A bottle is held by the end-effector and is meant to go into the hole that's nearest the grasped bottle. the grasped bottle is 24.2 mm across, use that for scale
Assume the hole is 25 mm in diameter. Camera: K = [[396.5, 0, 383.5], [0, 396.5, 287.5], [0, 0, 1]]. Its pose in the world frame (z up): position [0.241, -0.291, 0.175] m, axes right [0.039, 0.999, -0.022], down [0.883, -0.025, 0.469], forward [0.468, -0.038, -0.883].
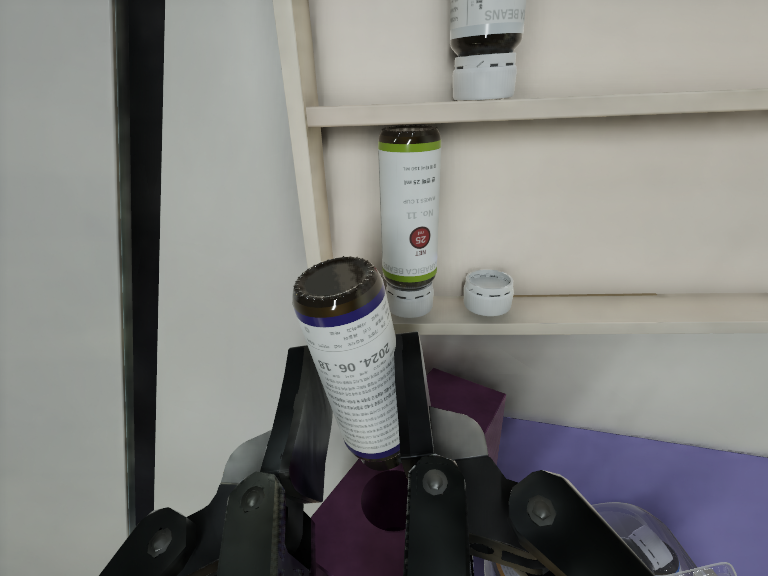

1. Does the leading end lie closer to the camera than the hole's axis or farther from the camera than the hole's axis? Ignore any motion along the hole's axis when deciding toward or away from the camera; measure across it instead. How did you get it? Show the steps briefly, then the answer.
Leading end at (384, 446), hole at (393, 498)
Gap along the axis ≈ 30.3 mm
Pushed straight in, it lands at (387, 501)
Its miss has a component of 2.5 px closer to the camera
Scale that way ≈ 2.45 px/mm
Offset = 2.5 / 2.45 = 1.0 mm
So: closer
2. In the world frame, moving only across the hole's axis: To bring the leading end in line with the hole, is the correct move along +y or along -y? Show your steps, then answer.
Move right ≈ 2.3 mm, along [0.00, 1.00, -0.06]
Move farther from the camera ≈ 1.0 mm, along [0.00, -0.06, -1.00]
y: 2.3 × 1.0 + 1.0 × -0.06 = 2.2 mm
So: +y
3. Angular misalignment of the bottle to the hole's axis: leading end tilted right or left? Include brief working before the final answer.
Leading end at (384, 446)
50 mm back along its center line: (351, 336)
If it were straight, that would be at (377, 325)
The difference has a component of 26.0 px left
At about 3.52 px/mm, that's 26.0 / 3.52 = 7.4 mm
Its rear end leans asin(7.4 / 50) = 9° that way, so its leading end points right
So: right
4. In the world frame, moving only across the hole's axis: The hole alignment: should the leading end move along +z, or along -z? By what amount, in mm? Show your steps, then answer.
Move right ≈ 2.3 mm, along [0.00, 1.00, -0.06]
Move farther from the camera ≈ 1.0 mm, along [0.00, -0.06, -1.00]
z: 2.3 × -0.06 + 1.0 × -1.0 = -1.1 mm
So: 1.1 mm -z
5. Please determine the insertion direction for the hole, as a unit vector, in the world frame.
[1.00, 0.00, 0.00]
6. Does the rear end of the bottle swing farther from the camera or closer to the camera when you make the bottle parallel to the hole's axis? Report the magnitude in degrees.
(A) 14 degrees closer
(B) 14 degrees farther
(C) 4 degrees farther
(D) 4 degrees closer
C
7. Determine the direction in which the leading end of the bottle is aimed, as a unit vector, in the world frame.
[0.99, 0.14, -0.08]
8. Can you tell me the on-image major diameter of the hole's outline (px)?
65
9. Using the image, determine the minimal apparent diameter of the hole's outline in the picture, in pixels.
61
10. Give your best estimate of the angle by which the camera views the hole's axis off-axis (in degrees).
34
